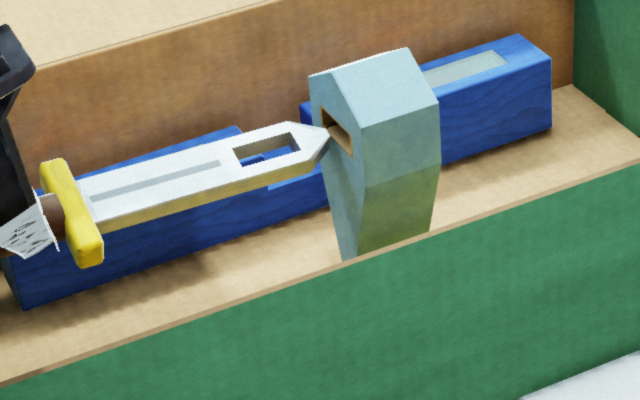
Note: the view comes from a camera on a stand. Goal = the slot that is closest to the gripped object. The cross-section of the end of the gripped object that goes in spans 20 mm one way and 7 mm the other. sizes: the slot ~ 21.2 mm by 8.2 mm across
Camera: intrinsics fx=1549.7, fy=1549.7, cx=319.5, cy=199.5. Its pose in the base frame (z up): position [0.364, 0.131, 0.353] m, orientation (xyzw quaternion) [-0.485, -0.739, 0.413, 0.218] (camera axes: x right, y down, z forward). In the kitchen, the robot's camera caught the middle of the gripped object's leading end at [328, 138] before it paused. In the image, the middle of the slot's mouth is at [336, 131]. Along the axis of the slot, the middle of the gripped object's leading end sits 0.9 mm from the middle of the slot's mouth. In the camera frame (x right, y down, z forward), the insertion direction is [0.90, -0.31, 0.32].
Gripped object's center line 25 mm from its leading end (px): [261, 157]
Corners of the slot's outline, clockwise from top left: [321, 107], [349, 135], [351, 155], [323, 127]
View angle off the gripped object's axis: 70 deg
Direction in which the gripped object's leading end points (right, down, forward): [0.90, -0.27, 0.33]
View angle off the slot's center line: 70 deg
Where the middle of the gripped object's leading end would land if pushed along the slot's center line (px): [330, 137]
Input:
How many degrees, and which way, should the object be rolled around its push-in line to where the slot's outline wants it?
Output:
18° counterclockwise.
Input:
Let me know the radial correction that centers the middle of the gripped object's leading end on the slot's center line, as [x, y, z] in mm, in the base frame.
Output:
[3.0, 3.8, 5.0]
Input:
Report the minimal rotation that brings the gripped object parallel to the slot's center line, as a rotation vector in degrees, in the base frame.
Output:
[1, 2, 1]
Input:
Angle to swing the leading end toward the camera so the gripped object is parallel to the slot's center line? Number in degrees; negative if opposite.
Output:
1
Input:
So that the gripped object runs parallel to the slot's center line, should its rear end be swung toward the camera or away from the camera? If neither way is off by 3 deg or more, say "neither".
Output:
neither
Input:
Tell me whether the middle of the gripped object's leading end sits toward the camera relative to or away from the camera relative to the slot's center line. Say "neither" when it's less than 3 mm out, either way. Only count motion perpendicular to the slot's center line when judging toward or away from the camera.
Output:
Away
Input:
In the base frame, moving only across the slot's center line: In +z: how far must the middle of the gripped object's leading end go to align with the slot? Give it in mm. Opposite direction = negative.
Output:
5
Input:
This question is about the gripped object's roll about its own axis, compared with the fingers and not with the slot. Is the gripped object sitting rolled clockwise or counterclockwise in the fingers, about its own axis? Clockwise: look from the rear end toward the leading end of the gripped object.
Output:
Clockwise
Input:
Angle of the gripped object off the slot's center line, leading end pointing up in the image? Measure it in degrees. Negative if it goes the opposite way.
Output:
-2
